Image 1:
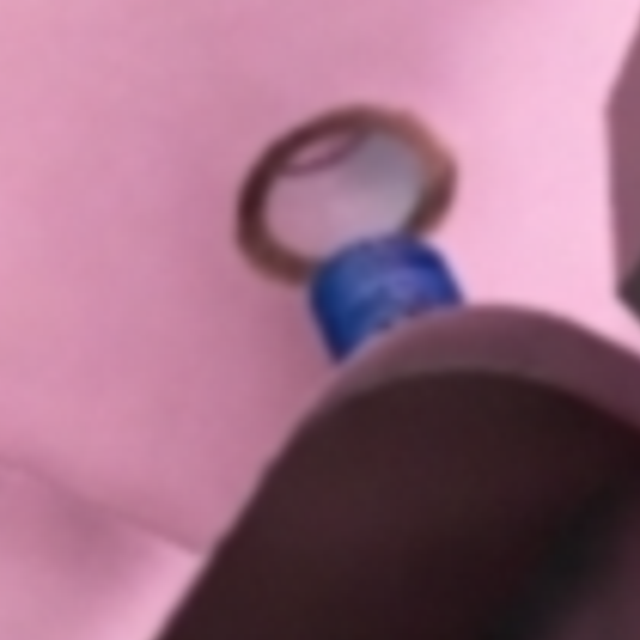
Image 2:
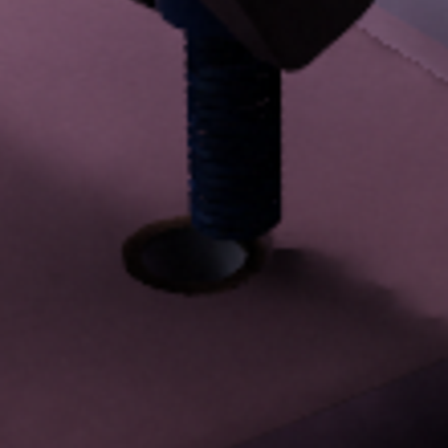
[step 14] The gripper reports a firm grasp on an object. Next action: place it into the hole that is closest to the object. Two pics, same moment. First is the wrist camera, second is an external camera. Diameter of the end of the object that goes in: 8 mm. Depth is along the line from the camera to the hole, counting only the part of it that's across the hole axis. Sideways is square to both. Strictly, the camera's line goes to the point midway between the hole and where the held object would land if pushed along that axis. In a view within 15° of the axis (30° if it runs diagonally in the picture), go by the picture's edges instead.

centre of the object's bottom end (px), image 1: (379, 287)
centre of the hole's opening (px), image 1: (345, 199)
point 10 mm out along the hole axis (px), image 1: (396, 307)
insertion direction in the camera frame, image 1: [-0.25, -0.57, 0.78]
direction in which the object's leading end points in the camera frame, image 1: [-0.24, -0.57, 0.78]
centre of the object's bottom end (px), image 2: (235, 216)
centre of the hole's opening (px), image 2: (193, 253)
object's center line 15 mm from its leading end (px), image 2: (233, 61)
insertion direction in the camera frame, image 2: [-0.01, 0.89, 0.46]
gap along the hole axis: 3.8 mm
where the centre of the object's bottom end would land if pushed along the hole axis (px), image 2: (235, 254)
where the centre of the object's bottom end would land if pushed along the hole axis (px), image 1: (360, 247)
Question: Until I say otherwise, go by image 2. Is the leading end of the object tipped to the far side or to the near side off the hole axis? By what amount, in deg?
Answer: far side, 0.5°
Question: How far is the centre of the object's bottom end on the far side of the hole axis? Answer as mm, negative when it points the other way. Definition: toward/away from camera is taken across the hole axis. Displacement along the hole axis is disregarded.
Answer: -0.2
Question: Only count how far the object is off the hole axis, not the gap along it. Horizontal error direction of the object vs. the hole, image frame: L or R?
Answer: R
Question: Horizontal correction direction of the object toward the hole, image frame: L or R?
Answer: L
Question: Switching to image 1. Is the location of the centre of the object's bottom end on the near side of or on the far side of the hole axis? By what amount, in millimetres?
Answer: far side, 3.7 mm
